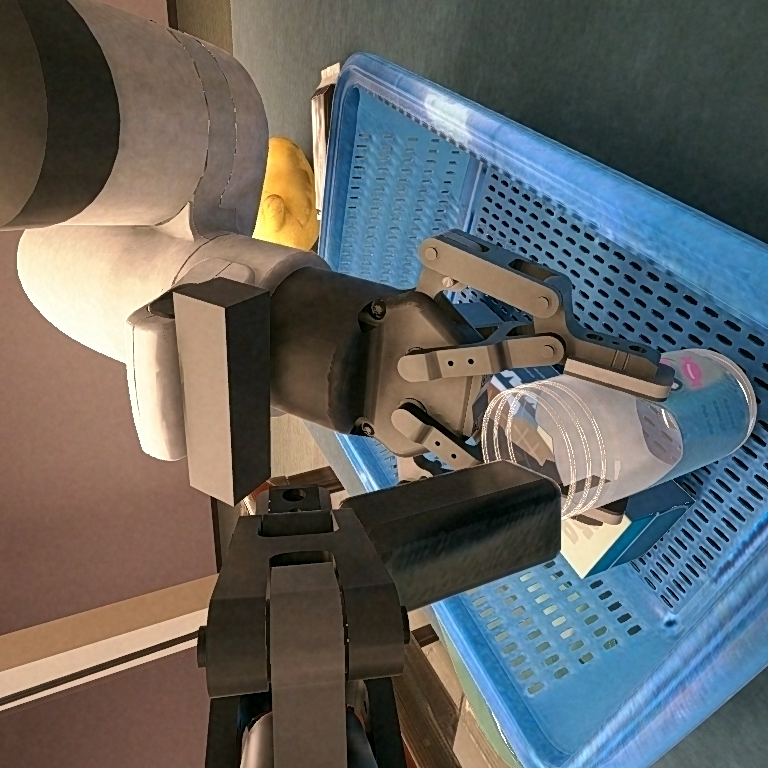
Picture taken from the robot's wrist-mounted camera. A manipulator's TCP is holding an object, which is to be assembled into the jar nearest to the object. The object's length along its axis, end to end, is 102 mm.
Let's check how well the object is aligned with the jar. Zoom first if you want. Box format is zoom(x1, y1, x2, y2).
zoom(310, 330, 660, 680)
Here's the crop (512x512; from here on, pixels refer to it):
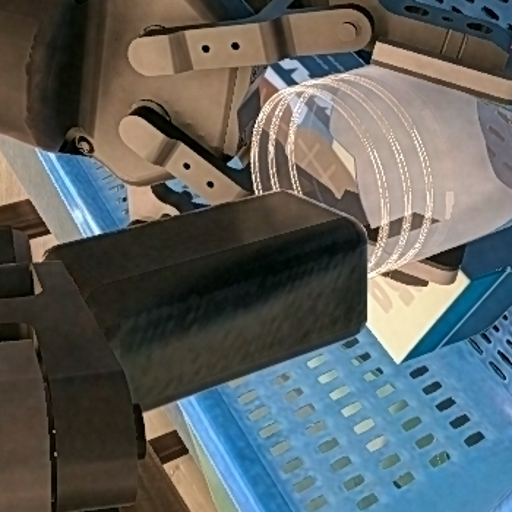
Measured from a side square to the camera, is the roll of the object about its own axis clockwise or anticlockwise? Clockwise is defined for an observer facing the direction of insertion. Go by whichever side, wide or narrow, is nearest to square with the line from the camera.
Clockwise
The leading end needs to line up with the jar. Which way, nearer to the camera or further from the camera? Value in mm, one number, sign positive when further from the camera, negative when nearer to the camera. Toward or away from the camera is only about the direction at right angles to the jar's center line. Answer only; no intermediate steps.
0.9
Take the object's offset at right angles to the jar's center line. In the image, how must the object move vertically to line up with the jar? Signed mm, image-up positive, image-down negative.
+18.1 mm
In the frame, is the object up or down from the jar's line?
It's down from the line in the frame.
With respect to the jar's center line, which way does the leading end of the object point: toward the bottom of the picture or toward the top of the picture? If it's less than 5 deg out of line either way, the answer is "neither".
neither
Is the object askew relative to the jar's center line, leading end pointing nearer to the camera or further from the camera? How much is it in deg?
0 deg
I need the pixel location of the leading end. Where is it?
(328, 255)
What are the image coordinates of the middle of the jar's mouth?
(310, 185)
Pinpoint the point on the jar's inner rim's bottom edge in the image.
(341, 278)
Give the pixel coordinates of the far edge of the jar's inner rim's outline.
(261, 202)
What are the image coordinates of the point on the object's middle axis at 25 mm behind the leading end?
(247, 280)
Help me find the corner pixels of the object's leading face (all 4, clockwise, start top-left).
(289, 188), (372, 223), (372, 330), (290, 282)
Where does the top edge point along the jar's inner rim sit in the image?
(281, 96)
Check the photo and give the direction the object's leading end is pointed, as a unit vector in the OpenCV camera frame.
[0.89, -0.14, 0.43]
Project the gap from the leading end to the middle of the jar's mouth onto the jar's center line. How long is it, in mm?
2.3 mm
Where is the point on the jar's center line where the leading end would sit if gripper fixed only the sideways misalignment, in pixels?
(303, 186)
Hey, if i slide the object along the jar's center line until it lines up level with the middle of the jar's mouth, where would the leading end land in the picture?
(335, 253)
